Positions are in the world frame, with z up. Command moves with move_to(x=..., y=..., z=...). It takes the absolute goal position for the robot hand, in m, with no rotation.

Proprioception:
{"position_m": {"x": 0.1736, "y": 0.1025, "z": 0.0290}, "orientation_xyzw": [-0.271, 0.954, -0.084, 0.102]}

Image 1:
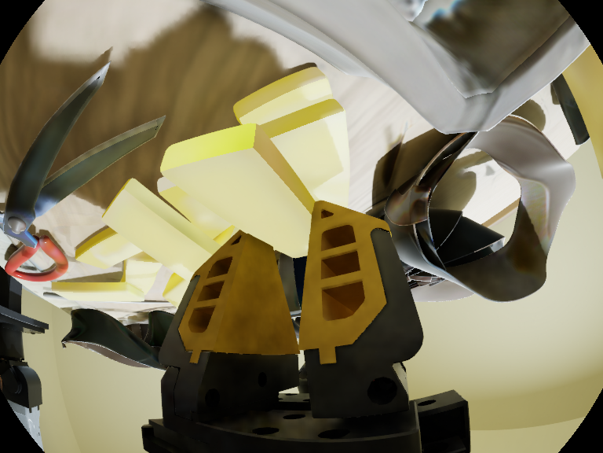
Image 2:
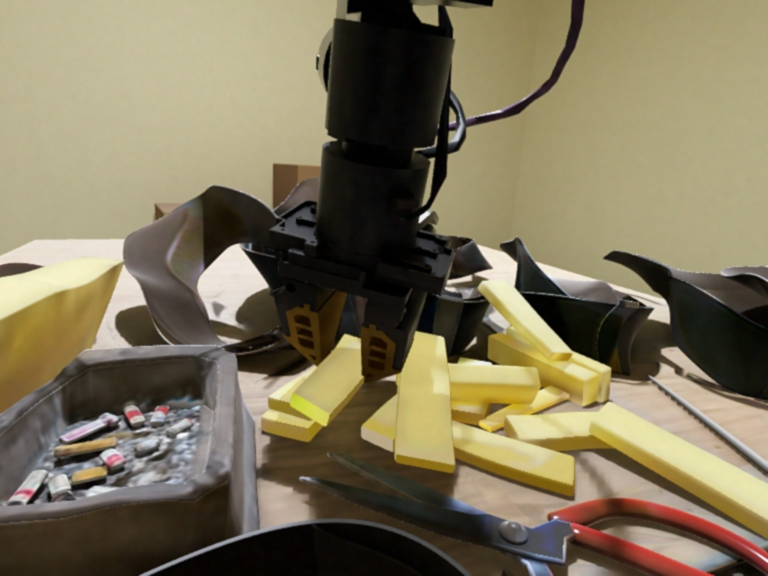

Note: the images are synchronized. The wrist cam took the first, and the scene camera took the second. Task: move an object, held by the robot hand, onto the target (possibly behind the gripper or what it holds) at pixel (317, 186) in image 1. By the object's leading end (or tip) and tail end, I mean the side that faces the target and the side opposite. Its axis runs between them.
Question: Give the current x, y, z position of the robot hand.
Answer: {"x": 0.1736, "y": 0.1025, "z": 0.0290}
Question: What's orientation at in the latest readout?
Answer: [-0.271, 0.954, -0.084, 0.102]
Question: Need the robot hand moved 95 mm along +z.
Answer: move_to(x=0.1736, y=0.1025, z=0.1240)
